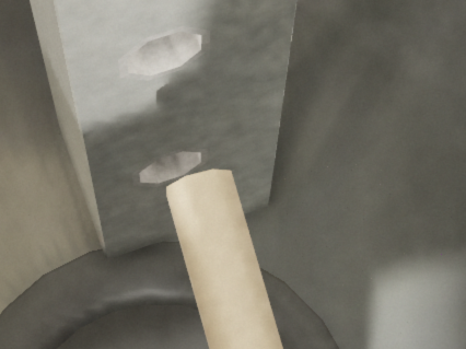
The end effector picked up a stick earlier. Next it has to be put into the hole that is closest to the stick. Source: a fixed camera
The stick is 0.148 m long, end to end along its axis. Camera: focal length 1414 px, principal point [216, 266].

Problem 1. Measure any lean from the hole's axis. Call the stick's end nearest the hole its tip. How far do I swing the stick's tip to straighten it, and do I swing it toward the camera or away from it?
2.8°, away from the camera
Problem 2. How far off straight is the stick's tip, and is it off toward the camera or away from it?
2.8°, toward the camera
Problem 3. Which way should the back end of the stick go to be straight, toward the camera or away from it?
Toward the camera, by 2.8°.
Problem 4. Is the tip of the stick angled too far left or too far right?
Too far right
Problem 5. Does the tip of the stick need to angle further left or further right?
Further left
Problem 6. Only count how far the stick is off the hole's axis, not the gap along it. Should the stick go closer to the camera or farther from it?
Farther
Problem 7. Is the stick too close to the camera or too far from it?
Too close
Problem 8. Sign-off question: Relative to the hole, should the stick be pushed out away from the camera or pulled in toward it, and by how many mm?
Out away from the camera, 4.2 mm
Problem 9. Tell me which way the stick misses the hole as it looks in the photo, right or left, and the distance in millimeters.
Left, 2.2 millimeters
